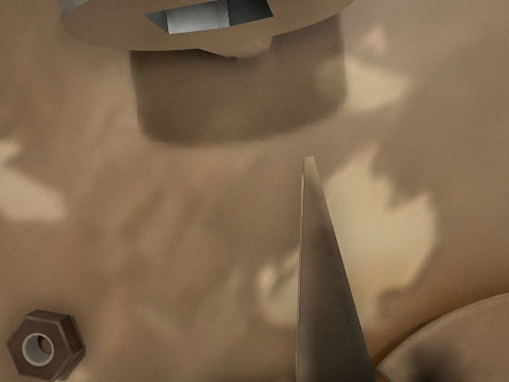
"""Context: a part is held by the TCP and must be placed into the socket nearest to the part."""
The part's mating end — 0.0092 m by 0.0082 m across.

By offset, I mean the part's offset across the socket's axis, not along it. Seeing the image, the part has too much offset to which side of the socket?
The right
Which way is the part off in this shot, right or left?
It's off to the right.
